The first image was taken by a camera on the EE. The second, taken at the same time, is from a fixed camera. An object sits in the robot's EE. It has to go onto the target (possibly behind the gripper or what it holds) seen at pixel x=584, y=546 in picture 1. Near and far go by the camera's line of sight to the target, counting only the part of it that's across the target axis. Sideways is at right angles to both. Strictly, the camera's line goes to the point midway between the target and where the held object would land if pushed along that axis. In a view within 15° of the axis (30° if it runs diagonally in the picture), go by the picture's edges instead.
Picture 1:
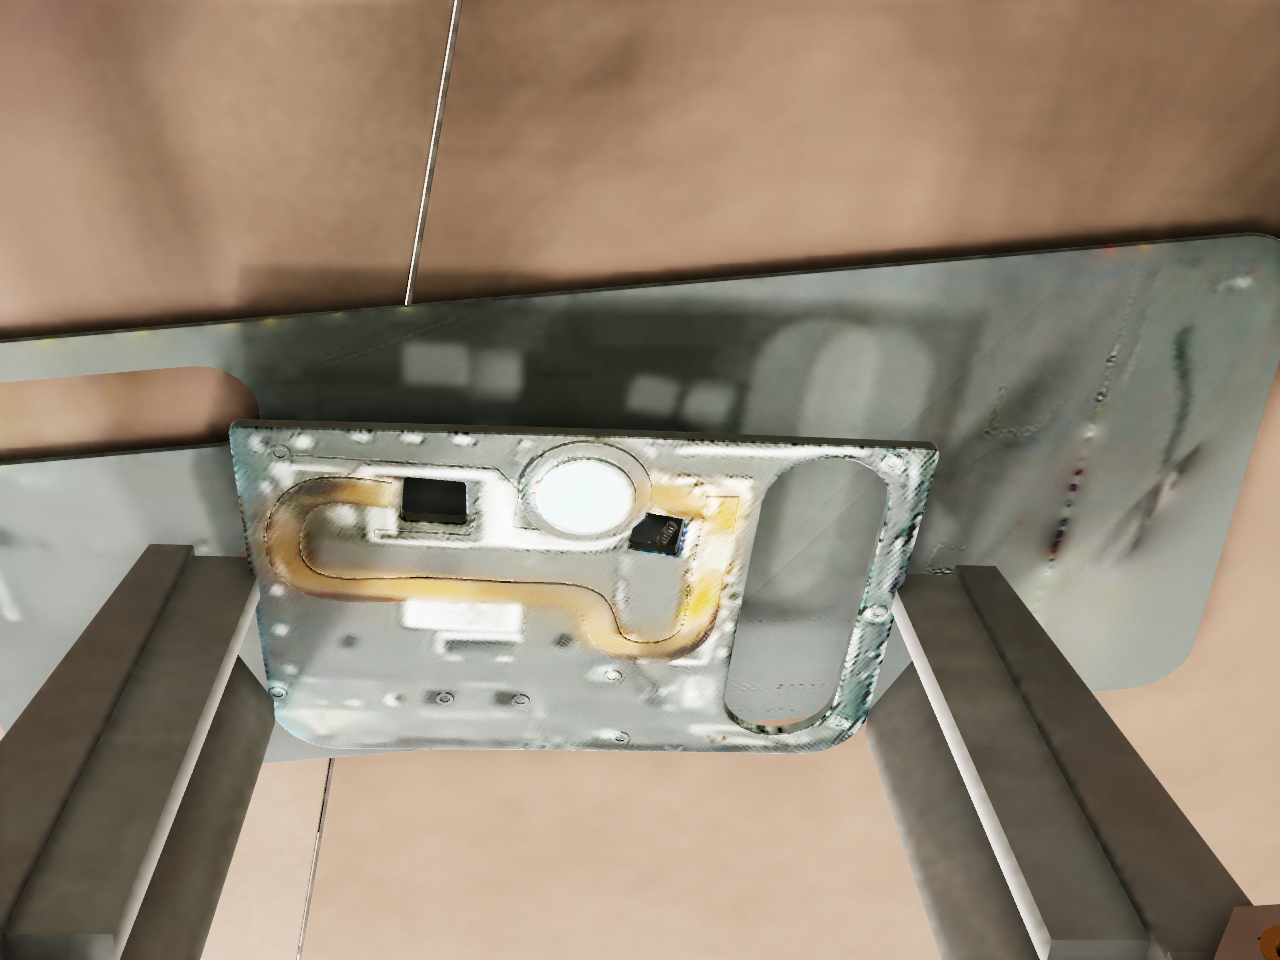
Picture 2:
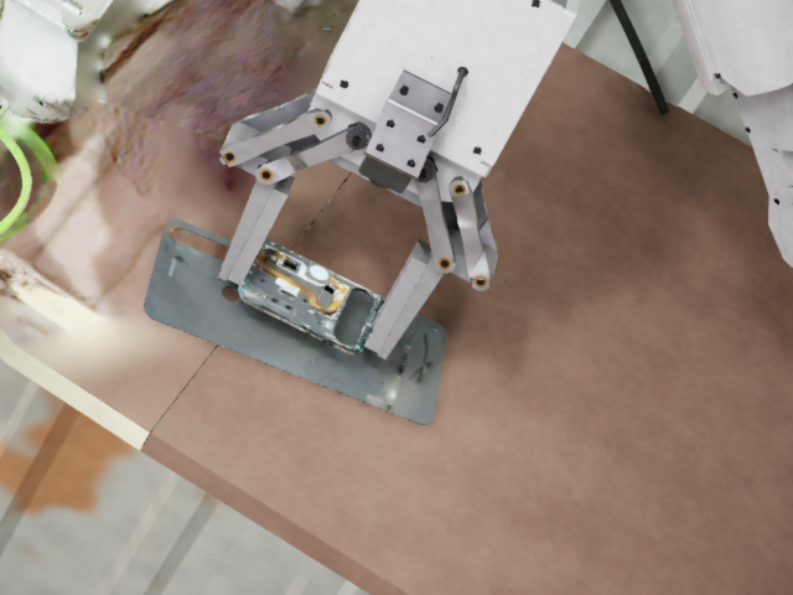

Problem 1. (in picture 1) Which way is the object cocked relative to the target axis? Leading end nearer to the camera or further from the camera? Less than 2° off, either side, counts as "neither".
neither
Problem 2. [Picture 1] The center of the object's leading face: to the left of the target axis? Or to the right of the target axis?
Left
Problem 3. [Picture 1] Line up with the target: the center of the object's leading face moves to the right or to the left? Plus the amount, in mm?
0.6 mm right
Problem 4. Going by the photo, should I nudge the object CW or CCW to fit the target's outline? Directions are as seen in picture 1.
Nudge it 8° CCW.
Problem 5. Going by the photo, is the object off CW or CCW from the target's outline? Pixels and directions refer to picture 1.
It's off 8° CW.
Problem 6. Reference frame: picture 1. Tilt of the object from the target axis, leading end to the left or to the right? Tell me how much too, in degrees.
1° right
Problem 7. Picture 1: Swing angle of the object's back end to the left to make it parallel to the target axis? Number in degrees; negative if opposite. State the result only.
-1
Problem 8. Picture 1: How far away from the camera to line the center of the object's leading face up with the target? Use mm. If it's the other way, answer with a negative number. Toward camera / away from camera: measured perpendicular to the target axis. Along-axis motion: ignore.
4.4
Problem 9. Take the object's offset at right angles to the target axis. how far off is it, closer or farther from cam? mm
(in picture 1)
closer, 4.4 mm
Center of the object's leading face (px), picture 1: (581, 600)
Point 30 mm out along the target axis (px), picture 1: (592, 754)
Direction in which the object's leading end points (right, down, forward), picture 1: [-0.04, -0.64, 0.77]
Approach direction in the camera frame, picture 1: [-0.06, -0.66, 0.75]
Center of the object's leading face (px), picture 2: (309, 298)
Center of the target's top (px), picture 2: (299, 320)
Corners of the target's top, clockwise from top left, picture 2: (167, 213), (449, 326), (432, 429), (140, 314)
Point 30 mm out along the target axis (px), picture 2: (322, 283)
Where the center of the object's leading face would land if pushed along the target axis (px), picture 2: (299, 314)
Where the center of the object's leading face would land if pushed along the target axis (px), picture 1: (578, 519)
